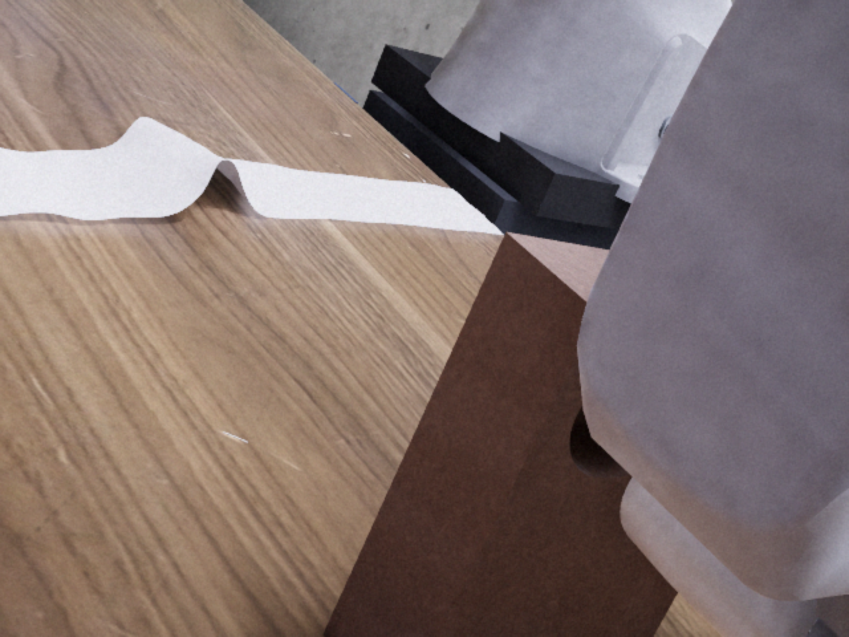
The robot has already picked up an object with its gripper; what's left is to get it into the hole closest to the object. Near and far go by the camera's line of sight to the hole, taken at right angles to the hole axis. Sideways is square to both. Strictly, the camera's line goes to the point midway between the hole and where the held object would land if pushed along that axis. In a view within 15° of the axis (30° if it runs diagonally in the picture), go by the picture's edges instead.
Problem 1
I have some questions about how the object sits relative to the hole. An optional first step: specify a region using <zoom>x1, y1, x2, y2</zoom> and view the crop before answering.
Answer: <zoom>420, 210, 830, 620</zoom>
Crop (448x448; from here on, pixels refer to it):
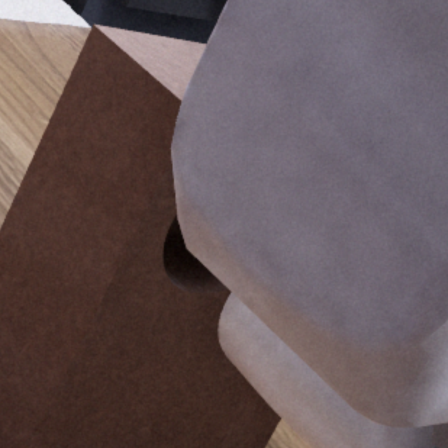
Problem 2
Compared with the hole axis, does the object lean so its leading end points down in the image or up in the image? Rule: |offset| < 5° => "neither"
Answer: neither
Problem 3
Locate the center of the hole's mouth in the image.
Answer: (234, 227)
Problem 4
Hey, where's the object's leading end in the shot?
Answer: (285, 299)
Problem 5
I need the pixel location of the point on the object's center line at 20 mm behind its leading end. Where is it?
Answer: (359, 370)
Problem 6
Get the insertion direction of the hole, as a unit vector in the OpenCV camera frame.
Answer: [-0.49, -0.51, 0.71]
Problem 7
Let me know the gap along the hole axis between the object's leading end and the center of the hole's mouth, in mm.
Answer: 17.7
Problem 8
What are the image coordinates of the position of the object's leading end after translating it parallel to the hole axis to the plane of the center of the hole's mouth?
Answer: (226, 242)
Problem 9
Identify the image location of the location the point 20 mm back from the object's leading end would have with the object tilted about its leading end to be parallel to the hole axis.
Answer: (359, 369)
